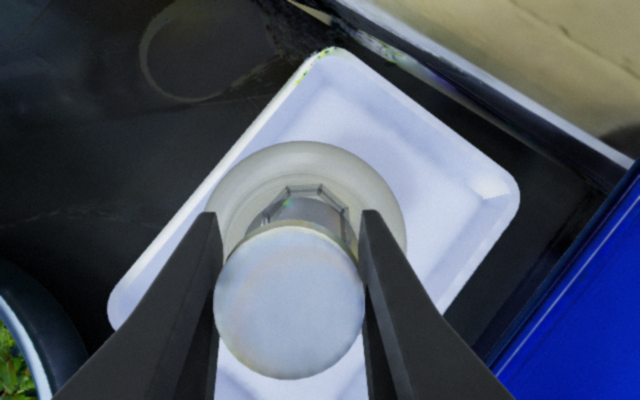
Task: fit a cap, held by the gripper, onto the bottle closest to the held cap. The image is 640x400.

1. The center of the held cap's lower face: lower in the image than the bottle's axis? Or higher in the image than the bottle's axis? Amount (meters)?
Lower, 0.016 m
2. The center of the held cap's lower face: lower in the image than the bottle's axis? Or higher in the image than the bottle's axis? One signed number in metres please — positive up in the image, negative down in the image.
-0.016
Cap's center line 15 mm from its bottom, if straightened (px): (291, 294)
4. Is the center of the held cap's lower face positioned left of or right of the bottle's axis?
Left
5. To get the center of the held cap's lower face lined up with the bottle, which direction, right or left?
Right
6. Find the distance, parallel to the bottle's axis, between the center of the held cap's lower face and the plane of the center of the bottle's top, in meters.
Can't tell exactly when looking along the axis: about 0.019 to 0.035 m. A side view would help.
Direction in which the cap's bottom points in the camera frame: [-0.02, 0.03, 1.00]
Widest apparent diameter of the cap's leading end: 145 px
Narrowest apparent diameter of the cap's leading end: 143 px
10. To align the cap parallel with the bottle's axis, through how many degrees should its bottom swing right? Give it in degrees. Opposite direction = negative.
-1
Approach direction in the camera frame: [-0.04, 0.13, 0.99]
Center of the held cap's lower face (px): (291, 291)
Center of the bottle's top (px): (306, 227)
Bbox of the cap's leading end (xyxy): [219, 219, 363, 363]
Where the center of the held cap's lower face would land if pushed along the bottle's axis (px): (292, 288)
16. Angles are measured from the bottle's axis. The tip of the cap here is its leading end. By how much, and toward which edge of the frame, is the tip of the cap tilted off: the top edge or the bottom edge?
6° toward the top edge
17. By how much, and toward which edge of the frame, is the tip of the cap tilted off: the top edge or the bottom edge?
6° toward the top edge
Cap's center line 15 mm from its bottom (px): (289, 302)
